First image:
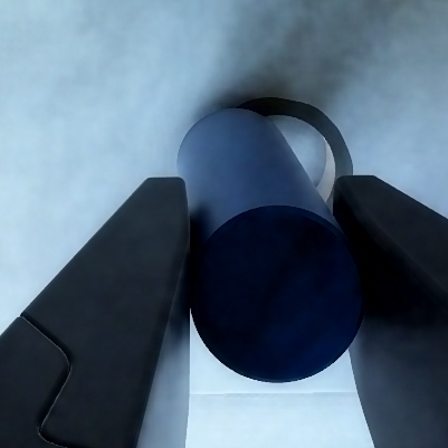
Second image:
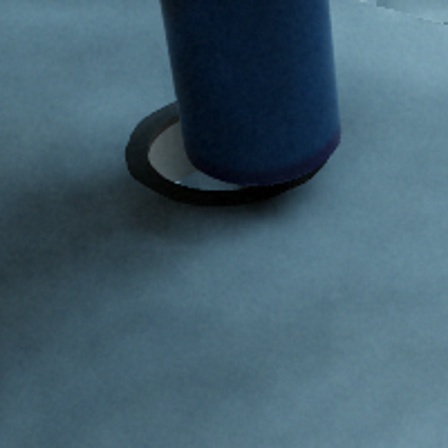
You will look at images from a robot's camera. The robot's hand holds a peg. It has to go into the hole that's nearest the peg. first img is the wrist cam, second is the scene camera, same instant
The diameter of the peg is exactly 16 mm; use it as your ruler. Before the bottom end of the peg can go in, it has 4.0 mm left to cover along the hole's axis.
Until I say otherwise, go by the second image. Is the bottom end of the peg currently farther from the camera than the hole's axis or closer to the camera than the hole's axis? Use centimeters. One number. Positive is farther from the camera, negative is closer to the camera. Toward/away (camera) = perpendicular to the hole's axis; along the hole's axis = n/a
-0.60
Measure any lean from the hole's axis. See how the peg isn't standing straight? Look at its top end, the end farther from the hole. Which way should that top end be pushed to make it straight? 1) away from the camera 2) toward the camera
1
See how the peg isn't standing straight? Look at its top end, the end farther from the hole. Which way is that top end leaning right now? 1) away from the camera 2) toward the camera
2
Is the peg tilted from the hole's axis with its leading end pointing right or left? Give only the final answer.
right
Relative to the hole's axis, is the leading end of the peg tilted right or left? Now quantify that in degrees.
2.5 degrees right
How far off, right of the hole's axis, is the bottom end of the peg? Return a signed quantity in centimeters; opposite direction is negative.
+0.36
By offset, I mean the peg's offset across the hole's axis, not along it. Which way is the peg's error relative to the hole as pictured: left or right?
Right
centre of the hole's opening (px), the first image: (276, 173)
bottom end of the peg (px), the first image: (234, 165)
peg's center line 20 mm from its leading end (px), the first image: (247, 205)
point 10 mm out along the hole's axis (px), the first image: (286, 197)
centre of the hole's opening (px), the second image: (228, 144)
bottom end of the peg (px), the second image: (263, 140)
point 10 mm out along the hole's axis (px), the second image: (221, 61)
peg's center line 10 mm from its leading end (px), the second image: (252, 57)
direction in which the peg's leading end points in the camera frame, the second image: [0.09, 0.72, 0.69]
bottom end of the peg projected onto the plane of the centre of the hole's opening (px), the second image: (265, 173)
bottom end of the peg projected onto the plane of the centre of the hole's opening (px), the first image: (231, 156)
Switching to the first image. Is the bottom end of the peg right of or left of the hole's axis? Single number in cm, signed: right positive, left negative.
-0.54
